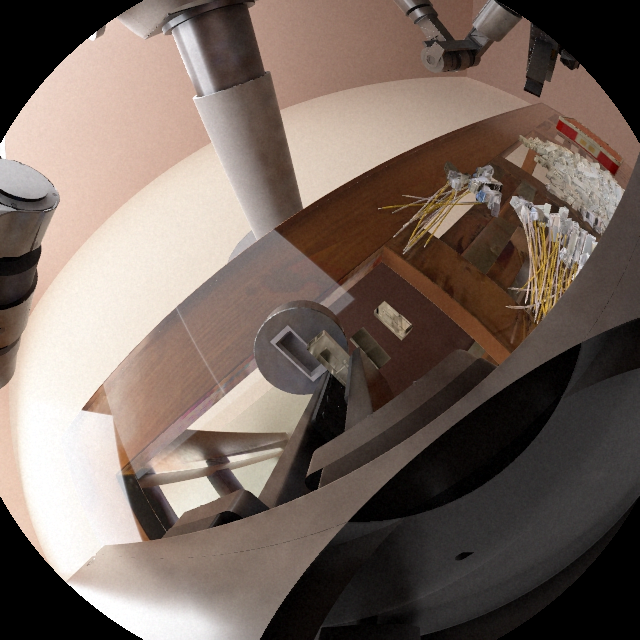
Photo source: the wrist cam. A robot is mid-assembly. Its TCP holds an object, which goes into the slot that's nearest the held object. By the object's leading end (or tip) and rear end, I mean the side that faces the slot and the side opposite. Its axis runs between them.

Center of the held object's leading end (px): [335, 356]
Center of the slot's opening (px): [300, 354]
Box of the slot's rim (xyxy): [275, 330, 325, 377]
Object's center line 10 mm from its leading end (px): [336, 365]
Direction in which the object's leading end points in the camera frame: [0.00, -0.28, 0.96]
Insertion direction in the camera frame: [-0.01, -0.27, 0.96]
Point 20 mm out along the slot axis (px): [298, 370]
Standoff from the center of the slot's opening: 18 mm
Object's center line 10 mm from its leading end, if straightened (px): [336, 365]
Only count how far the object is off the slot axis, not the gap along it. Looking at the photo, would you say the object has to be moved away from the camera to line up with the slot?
Yes
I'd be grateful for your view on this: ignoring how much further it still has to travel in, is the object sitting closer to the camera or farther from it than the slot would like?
closer
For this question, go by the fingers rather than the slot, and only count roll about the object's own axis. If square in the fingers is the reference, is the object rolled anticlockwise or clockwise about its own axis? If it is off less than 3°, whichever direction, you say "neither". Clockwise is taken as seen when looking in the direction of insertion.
neither
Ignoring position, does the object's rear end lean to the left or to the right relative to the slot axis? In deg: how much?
Left, 0.5°
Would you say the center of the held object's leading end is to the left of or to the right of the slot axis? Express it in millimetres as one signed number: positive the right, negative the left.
+18
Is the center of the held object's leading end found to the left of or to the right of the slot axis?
Right
